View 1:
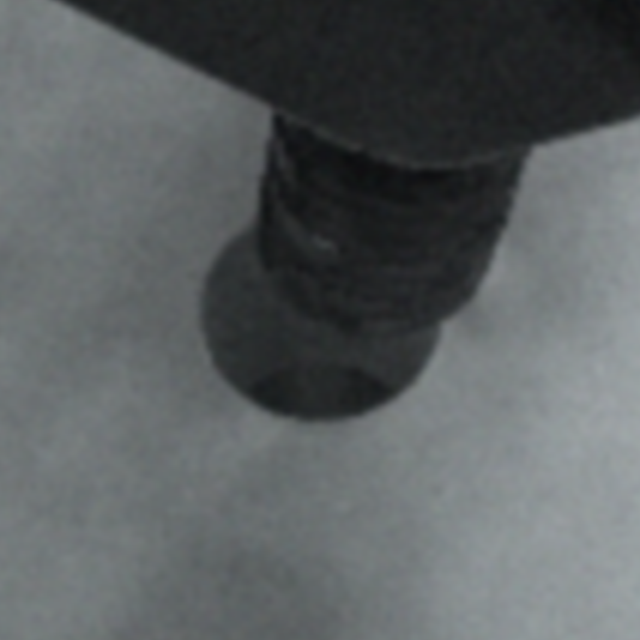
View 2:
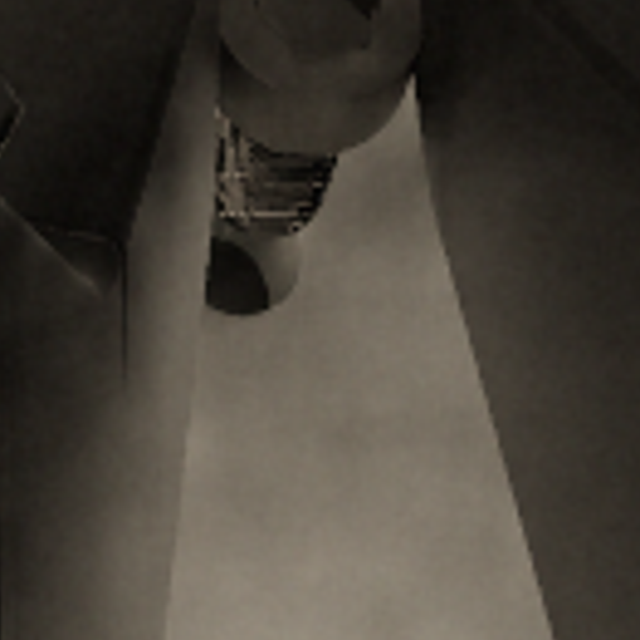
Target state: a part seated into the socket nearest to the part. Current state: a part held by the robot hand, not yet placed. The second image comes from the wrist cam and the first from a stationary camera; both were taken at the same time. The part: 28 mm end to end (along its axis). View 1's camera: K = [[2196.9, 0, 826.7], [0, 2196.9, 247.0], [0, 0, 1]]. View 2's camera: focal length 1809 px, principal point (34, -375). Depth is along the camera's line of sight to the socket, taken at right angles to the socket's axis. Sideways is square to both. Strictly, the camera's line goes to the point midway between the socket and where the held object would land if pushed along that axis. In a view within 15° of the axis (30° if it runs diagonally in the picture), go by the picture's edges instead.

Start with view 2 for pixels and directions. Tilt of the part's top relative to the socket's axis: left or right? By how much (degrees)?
left, 5 deg
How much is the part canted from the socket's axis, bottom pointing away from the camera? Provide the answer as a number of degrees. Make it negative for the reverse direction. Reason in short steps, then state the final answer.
If it were straight, the part would be seen about 19° from end-on
It's seen about 22° from end-on
Its top leans 22 - 19 = 3° away from the camera, so its bottom points toward the camera
Final answer: -3
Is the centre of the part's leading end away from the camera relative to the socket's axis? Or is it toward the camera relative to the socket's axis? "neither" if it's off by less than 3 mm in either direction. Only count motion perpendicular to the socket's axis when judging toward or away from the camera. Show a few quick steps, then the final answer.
View 2: bottom at (264, 180), socket at (239, 249)
View 1: bottom at (374, 238), socket at (321, 311)
Let g be the gap along the axis, d the offset away from view 2's camera, and s the offset to the right in view 2
s ≈ -0.8 mm
In view 2 it looks 4.8 mm out along the axis: 0.3 g + 0.95 d + 0.01 s = 4.8
In view 1 it looks 2.6 mm out along the axis: 0.46 g - 0.8 d - 0.39 s = 2.6
Solving: g = 8.9 mm, d = 2.3 mm
Final answer: neither
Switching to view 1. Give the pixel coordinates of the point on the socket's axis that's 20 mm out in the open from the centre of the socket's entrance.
(329, 15)
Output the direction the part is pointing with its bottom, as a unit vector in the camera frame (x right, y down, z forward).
[-0.29, 0.48, 0.83]
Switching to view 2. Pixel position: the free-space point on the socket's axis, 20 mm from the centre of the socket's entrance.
(287, 166)
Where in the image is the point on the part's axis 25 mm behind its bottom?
(311, 21)
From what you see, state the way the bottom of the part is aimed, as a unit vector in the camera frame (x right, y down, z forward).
[-0.01, 0.61, 0.79]
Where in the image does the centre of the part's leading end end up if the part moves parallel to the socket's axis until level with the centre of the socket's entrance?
(244, 216)
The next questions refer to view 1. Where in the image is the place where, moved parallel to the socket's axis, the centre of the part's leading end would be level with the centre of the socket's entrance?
(367, 350)
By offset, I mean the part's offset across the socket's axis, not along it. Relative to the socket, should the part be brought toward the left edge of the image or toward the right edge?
It should be brought toward the left edge.
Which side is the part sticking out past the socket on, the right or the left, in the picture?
right
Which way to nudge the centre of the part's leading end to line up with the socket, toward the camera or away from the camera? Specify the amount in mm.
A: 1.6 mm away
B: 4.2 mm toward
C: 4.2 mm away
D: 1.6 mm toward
A
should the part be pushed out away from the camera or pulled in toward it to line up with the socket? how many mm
pushed out away from the camera, 1.6 mm
